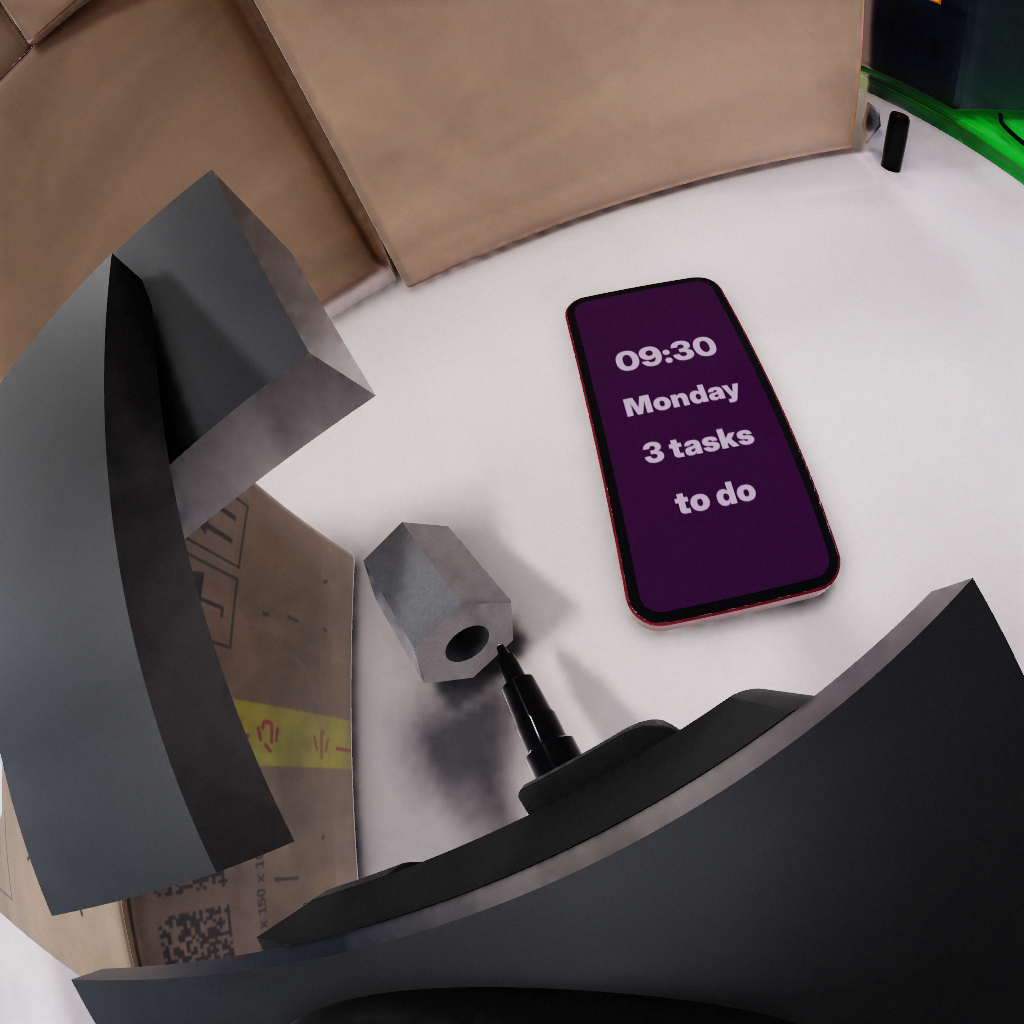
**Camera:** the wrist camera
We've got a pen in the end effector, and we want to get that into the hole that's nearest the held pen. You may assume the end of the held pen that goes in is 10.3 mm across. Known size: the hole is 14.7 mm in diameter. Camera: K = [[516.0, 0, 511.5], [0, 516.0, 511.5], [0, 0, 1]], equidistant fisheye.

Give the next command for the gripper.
Tilt the pen's tail end 11° right and 2° towards the camera, pivoting on its leading end. Shift the pen 7.6 mm left and 5.6 mm towards the camera. Then push it straight in.
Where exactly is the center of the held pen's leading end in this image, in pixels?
(499, 643)
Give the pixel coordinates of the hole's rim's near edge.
(458, 632)
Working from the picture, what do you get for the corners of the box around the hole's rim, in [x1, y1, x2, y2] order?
[445, 625, 489, 661]
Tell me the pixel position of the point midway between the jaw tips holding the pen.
(609, 855)
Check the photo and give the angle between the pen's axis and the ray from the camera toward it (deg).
60
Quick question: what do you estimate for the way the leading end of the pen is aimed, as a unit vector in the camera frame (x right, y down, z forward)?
[-0.38, -0.63, 0.68]
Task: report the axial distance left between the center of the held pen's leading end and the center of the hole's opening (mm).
2.9
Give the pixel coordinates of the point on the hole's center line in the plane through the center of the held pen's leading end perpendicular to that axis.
(472, 650)
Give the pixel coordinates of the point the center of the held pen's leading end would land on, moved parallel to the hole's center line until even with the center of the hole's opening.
(494, 637)
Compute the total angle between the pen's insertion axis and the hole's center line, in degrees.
11
